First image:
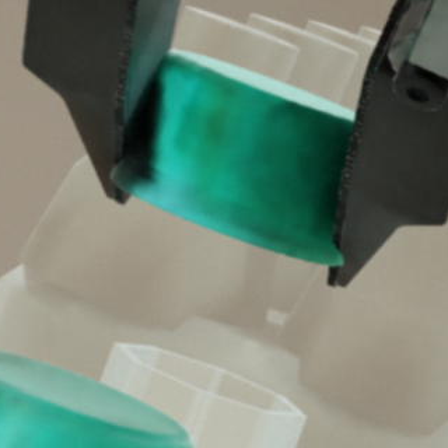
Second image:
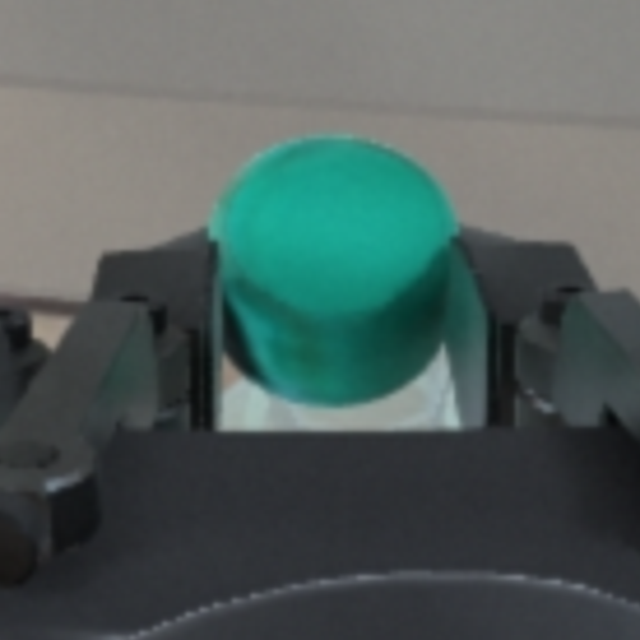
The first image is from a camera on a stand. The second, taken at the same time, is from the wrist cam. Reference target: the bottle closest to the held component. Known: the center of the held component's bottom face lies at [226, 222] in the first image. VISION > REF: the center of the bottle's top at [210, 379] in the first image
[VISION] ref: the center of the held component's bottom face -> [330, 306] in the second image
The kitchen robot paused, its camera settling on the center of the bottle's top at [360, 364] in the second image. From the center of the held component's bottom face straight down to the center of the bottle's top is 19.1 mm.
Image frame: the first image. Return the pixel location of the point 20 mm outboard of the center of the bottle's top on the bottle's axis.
[267, 228]
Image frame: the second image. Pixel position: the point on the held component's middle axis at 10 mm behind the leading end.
[332, 262]
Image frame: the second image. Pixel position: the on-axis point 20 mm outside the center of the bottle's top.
[367, 283]
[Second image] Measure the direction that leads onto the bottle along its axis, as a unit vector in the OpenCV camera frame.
[0.03, 0.73, 0.68]
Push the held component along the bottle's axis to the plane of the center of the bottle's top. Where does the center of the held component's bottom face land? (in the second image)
[326, 383]
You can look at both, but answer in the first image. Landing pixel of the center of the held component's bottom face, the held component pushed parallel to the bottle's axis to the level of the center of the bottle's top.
[171, 367]
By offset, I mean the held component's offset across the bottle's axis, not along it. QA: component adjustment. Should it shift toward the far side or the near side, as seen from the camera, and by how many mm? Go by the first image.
Far side, 2.3 mm
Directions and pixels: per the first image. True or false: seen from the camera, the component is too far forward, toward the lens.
True
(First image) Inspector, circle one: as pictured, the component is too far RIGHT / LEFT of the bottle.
Left
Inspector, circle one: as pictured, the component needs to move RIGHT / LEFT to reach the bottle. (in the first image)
Right
